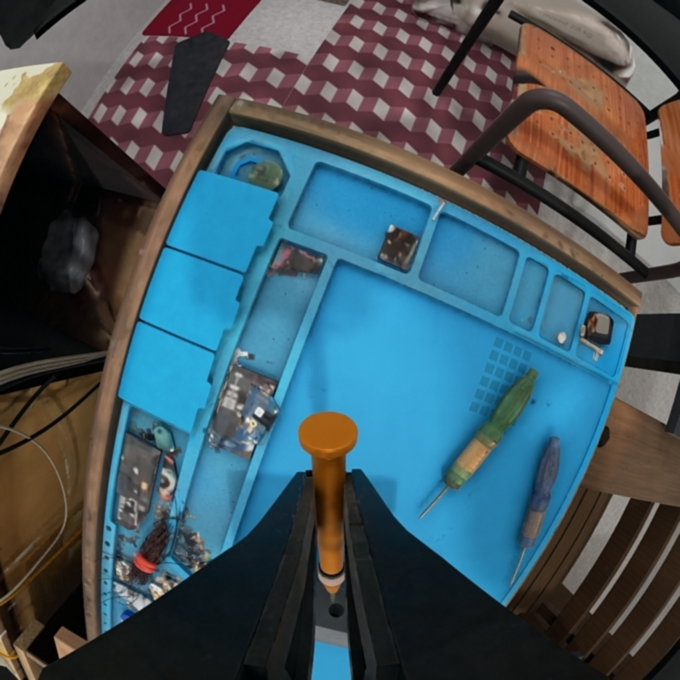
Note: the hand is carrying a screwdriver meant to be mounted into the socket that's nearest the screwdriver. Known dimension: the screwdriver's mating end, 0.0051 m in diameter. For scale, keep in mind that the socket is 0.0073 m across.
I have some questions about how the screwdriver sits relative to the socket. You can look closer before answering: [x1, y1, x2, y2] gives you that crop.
[270, 540, 370, 640]
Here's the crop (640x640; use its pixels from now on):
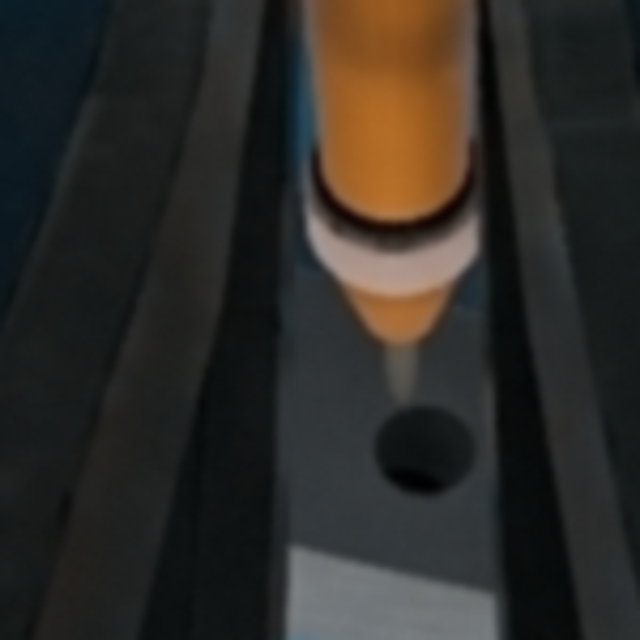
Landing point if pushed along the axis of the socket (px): (398, 415)
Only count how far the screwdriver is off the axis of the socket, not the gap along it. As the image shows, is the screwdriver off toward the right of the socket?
No
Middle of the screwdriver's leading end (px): (402, 399)
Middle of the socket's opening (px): (424, 449)
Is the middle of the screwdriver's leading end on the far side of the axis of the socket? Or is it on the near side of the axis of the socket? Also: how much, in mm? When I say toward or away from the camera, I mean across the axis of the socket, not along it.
2.2 mm to the far side
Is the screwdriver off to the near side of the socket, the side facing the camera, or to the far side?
far
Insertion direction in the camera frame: [-0.09, 0.86, 0.50]
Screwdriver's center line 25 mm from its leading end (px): (398, 276)
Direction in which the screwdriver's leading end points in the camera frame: [0.00, 0.89, 0.46]
